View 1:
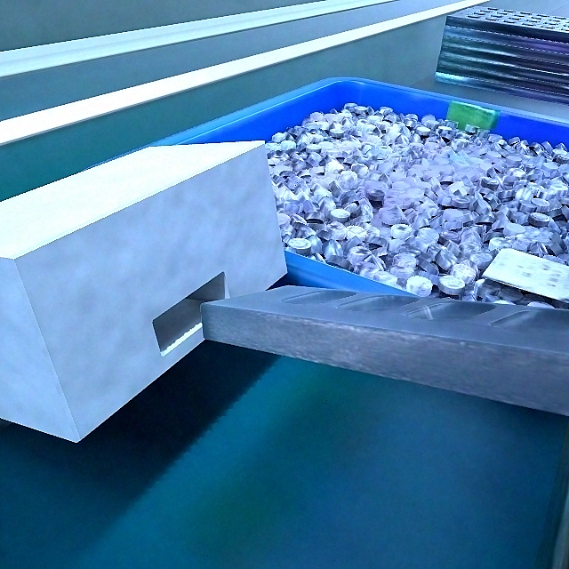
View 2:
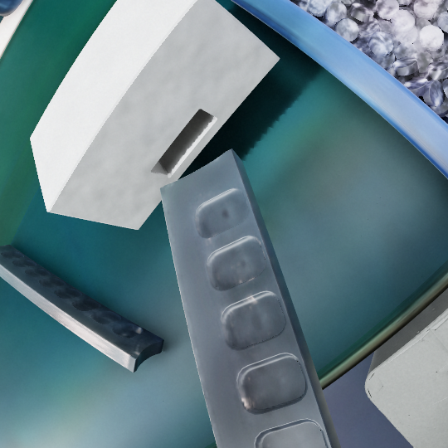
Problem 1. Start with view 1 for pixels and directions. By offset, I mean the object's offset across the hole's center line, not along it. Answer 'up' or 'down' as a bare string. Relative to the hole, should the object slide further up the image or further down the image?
down

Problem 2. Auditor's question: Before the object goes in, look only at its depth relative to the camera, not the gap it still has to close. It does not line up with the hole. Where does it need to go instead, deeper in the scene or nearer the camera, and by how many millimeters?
Deeper in the scene, 2 mm

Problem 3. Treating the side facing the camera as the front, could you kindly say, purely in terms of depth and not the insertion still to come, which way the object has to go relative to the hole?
Toward the back

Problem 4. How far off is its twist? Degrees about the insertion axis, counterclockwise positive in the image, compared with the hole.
-15

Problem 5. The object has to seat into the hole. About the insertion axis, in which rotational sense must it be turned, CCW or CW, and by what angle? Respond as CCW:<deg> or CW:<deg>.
CCW:15

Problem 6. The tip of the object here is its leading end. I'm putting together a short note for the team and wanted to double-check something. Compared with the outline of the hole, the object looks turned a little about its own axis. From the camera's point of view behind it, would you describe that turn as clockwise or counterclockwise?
Clockwise

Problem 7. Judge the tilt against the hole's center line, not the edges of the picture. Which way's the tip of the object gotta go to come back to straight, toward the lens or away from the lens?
Toward

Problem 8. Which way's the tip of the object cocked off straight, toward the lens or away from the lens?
Away
